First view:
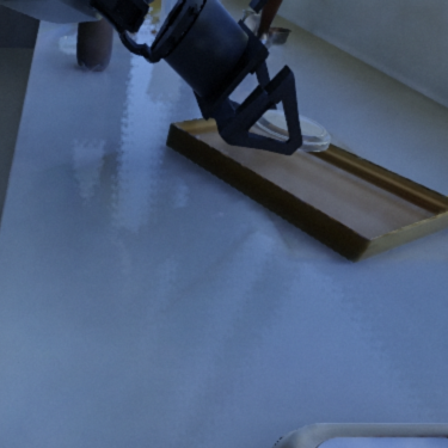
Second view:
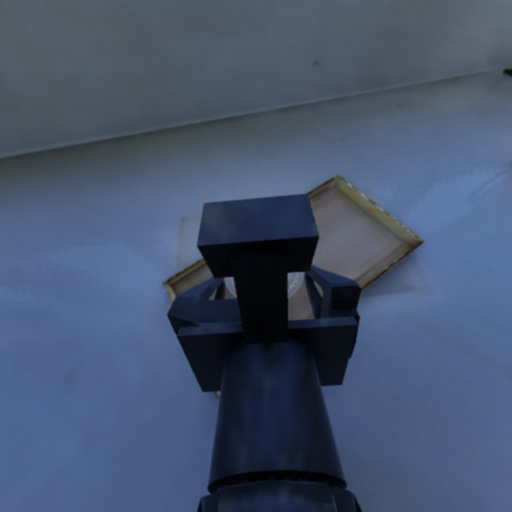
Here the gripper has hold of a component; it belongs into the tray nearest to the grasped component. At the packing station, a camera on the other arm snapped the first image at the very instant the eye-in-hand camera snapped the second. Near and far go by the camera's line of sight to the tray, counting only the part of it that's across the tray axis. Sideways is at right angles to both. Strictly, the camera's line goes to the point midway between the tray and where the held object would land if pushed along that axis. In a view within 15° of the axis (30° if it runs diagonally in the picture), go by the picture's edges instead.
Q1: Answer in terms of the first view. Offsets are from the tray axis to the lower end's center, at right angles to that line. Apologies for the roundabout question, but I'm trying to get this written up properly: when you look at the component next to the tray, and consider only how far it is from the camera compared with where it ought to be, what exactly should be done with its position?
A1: Move it closer to the camera
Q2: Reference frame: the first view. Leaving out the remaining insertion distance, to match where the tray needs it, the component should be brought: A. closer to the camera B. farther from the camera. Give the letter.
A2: A
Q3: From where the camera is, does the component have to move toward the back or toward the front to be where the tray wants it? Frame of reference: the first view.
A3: front
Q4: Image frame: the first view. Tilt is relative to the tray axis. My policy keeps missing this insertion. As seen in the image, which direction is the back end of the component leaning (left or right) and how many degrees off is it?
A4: Right, 6 degrees
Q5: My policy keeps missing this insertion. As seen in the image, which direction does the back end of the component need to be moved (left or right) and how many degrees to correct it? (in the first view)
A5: Left, 6 degrees
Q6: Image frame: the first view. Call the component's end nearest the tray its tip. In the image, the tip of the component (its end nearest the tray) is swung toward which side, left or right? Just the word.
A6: left
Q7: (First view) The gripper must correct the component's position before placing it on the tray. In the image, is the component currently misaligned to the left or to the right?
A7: To the left
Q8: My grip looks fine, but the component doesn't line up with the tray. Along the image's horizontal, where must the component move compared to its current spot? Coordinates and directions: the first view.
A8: To the right of it.
